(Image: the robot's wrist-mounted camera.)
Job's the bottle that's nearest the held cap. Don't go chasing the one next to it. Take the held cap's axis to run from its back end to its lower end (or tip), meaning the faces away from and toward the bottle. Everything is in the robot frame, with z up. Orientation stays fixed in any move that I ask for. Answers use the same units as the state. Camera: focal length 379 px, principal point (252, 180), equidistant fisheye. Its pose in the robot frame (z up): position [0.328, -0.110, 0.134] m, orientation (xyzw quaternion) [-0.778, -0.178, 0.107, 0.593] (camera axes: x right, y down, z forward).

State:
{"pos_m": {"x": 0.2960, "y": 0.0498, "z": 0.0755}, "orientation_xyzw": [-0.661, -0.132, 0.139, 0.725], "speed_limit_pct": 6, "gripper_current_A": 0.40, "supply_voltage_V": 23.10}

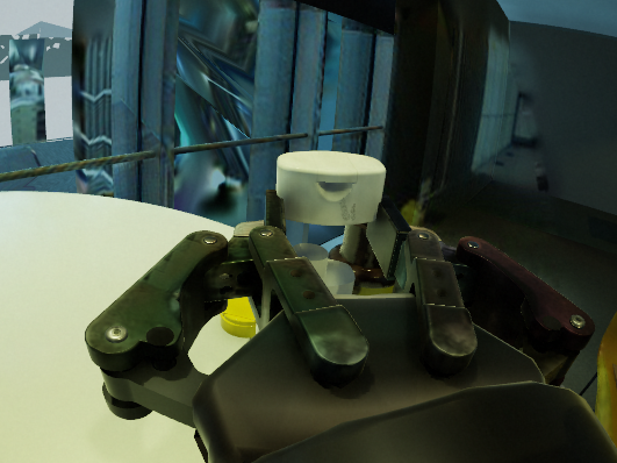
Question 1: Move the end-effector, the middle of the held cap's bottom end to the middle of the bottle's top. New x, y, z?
{"x": 0.2904, "y": 0.0486, "z": 0.0544}
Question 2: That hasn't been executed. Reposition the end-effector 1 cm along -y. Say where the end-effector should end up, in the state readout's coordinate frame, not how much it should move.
{"x": 0.2960, "y": 0.0398, "z": 0.0755}
